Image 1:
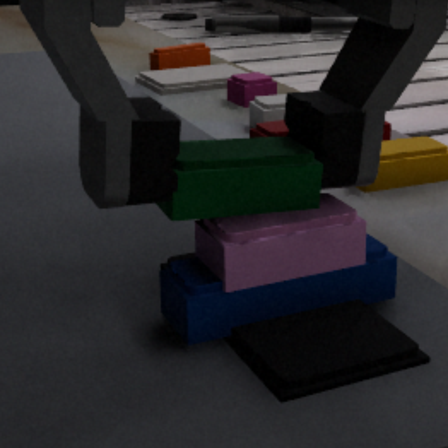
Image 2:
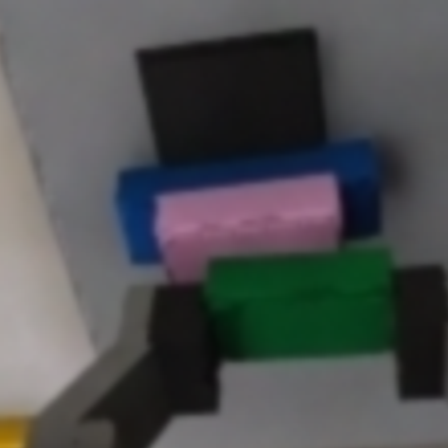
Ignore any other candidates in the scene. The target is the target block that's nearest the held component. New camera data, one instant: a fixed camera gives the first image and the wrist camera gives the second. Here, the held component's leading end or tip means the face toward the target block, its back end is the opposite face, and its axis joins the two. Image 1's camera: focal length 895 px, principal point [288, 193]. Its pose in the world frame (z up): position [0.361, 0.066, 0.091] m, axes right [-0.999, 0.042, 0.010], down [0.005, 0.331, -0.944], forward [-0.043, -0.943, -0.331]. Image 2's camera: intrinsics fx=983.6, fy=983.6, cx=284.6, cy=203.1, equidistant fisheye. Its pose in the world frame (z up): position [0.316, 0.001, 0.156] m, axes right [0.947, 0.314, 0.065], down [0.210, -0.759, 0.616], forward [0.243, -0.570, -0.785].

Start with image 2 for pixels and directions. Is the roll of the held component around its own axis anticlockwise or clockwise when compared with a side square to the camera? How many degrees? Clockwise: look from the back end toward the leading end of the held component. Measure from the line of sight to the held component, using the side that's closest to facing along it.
2.8° anticlockwise
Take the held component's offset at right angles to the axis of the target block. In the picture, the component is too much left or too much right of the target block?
Too much right
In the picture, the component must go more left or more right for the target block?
More left
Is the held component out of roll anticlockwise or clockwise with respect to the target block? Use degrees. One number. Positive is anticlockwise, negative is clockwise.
-1.7
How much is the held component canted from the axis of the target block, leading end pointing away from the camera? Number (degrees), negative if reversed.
+1.1
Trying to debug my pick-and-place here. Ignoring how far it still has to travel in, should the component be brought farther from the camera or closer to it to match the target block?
Closer
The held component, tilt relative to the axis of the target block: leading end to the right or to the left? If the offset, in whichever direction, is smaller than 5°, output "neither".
neither
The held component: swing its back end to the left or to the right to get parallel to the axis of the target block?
Right
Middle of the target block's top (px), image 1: [280, 211]
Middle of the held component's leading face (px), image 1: [233, 201]
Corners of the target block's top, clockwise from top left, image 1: [200, 211], [328, 191], [361, 211], [227, 235]
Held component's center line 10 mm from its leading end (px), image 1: [236, 155]
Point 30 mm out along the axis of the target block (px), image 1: [281, 67]
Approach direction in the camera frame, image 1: [-0.01, 0.94, 0.33]
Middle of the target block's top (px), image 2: [253, 260]
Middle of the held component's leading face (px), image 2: [302, 286]
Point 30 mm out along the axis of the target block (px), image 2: [262, 389]
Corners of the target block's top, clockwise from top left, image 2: [162, 240], [335, 219], [340, 279], [176, 298]
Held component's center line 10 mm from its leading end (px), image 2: [302, 325]
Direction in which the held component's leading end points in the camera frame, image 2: [0.00, -0.61, 0.80]
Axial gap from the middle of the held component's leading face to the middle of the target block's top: 1.4 mm
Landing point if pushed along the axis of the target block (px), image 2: [301, 281]
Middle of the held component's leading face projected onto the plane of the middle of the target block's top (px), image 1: [233, 207]
